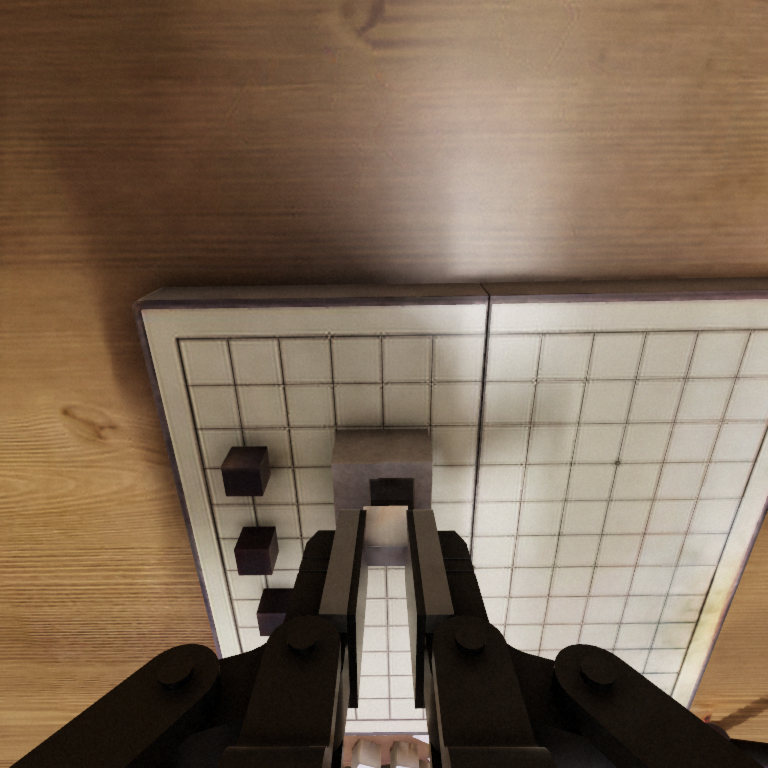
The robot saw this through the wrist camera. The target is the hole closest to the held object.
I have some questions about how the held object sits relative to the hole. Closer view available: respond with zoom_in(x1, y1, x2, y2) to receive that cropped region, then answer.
zoom_in(320, 450, 460, 590)
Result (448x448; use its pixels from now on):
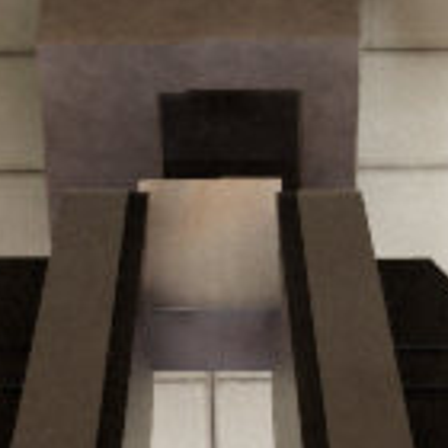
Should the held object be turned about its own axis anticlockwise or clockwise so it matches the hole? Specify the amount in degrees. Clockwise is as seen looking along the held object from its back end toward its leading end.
1.0° clockwise
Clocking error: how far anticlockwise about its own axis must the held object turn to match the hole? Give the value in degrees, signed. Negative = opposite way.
-1.0
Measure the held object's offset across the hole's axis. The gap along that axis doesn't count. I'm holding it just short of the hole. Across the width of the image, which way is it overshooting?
To the left.
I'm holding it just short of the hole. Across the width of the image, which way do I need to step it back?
To the right.
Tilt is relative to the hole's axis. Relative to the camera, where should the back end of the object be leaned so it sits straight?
Toward the camera
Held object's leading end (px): (212, 213)
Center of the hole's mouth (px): (230, 149)
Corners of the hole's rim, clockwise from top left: (155, 91), (302, 89), (301, 205), (160, 207)
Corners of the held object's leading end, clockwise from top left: (138, 178), (281, 177), (281, 245), (147, 247)
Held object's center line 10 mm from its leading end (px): (211, 333)
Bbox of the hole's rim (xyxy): [155, 89, 302, 207]
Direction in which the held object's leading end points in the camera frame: [0.01, -0.71, 0.70]
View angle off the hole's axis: 37.8°
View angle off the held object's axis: 61.2°
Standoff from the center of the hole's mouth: 7.7 mm
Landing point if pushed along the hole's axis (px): (212, 153)
